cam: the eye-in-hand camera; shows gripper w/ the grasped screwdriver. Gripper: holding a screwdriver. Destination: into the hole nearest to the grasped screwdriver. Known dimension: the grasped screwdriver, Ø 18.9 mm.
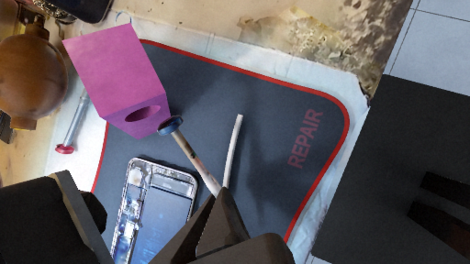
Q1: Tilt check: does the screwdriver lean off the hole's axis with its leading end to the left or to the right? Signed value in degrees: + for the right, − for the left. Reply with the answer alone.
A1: -9
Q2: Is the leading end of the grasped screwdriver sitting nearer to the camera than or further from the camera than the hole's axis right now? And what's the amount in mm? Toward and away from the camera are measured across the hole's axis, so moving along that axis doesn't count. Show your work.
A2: Leading end at (166, 120), hole at (143, 113)
Gap along the axis ≈ 7.4 mm
Pushed straight in, it lands at (161, 110)
Its miss has a component of 4.1 px further from the camera
Scale that way ≈ 0.43 px/mm
Offset = 4.1 / 0.43 = 9.5 mm
Final answer: further, 9.5 mm
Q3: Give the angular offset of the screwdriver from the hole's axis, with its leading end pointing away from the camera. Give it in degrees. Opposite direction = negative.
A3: -19
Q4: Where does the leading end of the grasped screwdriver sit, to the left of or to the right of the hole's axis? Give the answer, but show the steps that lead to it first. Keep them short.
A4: Leading end at (166, 120), hole at (143, 113)
Gap along the axis ≈ 7.4 mm
Pushed straight in, it lands at (161, 110)
Its miss has a component of 18.1 px to the right
Scale that way ≈ 1.59 px/mm
Offset = 18.1 / 1.59 = 11.4 mm
Final answer: right
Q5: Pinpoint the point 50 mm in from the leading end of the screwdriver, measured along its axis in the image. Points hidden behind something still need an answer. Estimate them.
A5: (204, 173)
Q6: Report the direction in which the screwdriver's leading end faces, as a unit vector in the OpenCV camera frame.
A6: [-0.47, -0.82, -0.33]
